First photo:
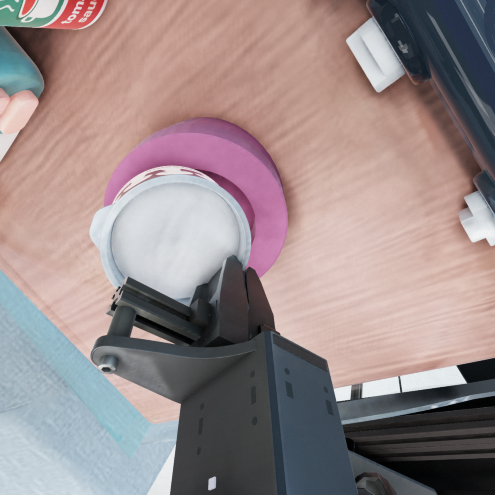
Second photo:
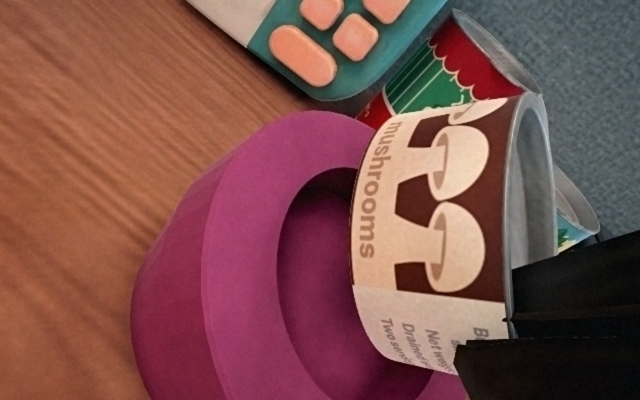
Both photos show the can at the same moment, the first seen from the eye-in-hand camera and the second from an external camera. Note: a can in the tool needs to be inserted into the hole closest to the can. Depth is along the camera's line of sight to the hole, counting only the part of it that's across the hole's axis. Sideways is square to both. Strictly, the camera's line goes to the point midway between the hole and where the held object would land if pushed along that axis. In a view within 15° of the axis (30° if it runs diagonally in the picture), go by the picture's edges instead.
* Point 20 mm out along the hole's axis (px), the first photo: (191, 244)
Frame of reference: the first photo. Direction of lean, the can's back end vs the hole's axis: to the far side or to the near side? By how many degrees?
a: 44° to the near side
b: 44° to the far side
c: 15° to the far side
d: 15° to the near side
d
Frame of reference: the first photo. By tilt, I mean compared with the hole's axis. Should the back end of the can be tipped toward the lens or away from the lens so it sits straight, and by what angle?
Away from the lens, 15°
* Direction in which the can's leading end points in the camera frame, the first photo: [-0.26, -0.35, 0.90]
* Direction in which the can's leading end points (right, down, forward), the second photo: [-0.81, 0.03, 0.59]
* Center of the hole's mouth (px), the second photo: (374, 281)
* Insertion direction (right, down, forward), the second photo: [-0.66, 0.29, 0.69]
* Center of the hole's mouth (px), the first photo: (196, 226)
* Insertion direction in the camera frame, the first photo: [0.00, -0.52, 0.85]
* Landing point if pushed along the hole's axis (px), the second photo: (377, 244)
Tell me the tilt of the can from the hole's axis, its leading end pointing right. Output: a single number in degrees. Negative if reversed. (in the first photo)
-11
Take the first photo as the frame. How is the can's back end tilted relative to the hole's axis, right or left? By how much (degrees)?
Right, 11°
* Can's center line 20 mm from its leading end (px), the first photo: (177, 240)
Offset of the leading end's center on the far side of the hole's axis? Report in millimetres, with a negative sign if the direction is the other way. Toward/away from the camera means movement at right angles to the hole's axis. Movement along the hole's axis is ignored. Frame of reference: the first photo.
-1.6
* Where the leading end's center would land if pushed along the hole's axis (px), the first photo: (178, 218)
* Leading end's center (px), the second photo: (410, 235)
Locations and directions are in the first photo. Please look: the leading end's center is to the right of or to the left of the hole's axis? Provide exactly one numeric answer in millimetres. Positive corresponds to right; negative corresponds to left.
-11.3
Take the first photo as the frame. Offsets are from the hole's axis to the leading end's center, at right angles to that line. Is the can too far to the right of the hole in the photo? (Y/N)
N
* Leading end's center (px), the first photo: (174, 228)
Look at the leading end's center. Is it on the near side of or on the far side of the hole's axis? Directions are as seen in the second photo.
Far side
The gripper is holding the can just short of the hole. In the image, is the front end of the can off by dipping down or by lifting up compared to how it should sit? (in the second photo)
up
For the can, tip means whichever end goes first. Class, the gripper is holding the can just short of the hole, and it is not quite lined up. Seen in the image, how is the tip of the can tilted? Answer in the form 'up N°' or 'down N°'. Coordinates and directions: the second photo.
up 15°
